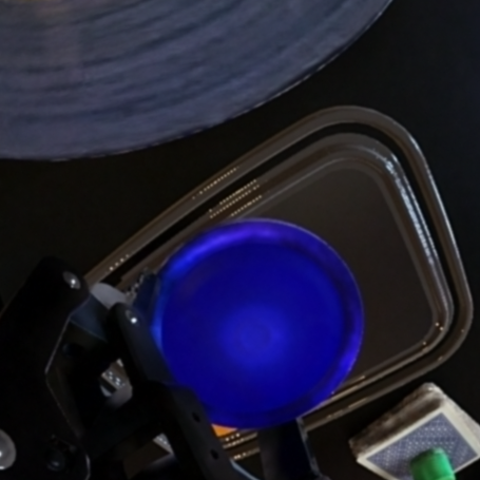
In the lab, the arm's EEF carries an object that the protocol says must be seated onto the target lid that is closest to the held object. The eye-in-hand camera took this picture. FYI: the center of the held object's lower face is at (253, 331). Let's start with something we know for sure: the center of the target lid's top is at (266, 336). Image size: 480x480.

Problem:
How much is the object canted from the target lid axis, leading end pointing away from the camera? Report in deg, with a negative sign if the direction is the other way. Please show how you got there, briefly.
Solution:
Leading end at (253, 331)
10 mm back along its center line: (257, 342)
If it were straight, that would be at (255, 347)
The difference has a component of 4.5 px closer to the camera
At about 2.07 px/mm, that's 4.5 / 2.07 = 2.2 mm
Its rear end leans asin(2.2 / 10) = 13° that way, so its leading end points farther from the camera
Answer: 13
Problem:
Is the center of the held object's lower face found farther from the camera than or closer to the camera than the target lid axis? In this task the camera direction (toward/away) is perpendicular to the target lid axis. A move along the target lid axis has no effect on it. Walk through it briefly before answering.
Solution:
Leading end at (253, 331), target lid at (266, 336)
Gap along the axis ≈ 11.7 mm
Pushed straight on, it lands at (251, 314)
Its miss has a component of 23.8 px closer to the camera
Scale that way ≈ 1.87 px/mm
Offset = 23.8 / 1.87 = 12.7 mm
Answer: closer
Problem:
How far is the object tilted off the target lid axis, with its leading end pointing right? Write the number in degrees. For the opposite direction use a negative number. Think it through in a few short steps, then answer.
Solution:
Leading end at (253, 331)
10 mm back along its center line: (257, 342)
If it were straight, that would be at (255, 347)
The difference has a component of 2.6 px right
At about 2.69 px/mm, that's 2.6 / 2.69 = 1.0 mm
Its rear end leans asin(1.0 / 10) = 6° that way, so its leading end points left
Answer: -6
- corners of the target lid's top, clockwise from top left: (66, 339), (366, 138), (447, 333), (204, 451)
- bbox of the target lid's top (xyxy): [66, 138, 447, 451]
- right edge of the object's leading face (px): (358, 312)
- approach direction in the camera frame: [0.00, -0.62, 0.79]
